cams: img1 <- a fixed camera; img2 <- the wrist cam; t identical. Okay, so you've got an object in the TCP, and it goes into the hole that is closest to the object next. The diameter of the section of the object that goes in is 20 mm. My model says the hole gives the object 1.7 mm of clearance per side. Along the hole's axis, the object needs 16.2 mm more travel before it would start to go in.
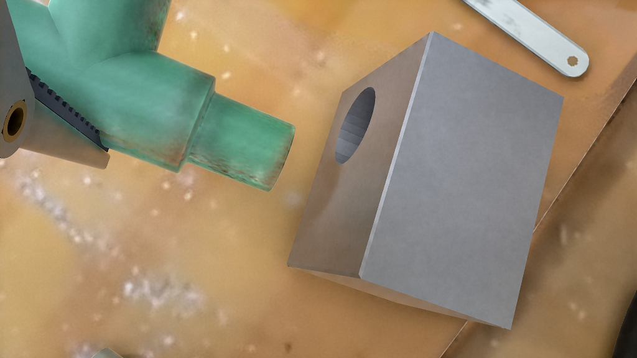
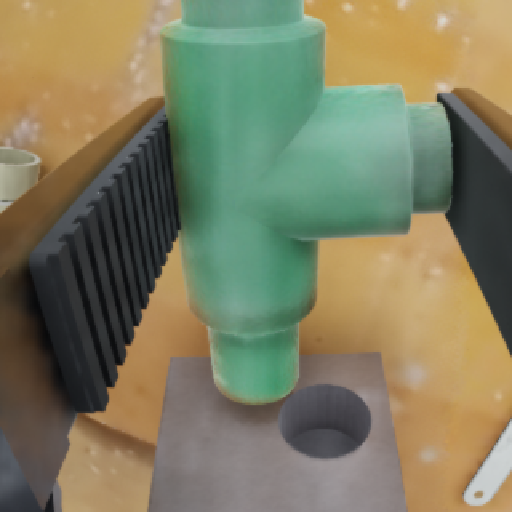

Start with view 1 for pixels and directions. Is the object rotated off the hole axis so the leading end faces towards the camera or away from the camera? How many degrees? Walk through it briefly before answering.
If it were straight, the object would be seen about 78° from end-on
It's seen about 82° from end-on
Its rear end leans 82 - 78 = 4° away from the camera, so its leading end points towards the camera
So: 4° towards
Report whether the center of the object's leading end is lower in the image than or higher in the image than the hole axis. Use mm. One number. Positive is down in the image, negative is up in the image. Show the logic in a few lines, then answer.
Leading end at [282, 159], hole at [354, 125]
Gap along the axis ≈ 16.2 mm
Pushed straight in, it lands at [334, 179]
Its miss has a component of 57.6 px down in the image
Scale that way ≈ 3.55 px/mm
Offset = 57.6 / 3.55 = 16.2 mm
So: 16.2
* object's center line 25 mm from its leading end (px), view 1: [193, 125]
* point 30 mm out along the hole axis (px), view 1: [256, 83]
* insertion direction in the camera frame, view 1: [0.90, 0.35, 0.28]
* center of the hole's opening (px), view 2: [324, 419]
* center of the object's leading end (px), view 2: [256, 374]
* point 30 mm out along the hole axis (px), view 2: [328, 338]
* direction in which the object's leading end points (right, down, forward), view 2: [-0.01, 0.83, 0.56]
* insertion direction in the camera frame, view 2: [-0.01, 0.79, 0.61]
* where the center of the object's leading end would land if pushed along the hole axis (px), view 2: [260, 415]
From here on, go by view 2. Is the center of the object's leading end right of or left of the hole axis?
left
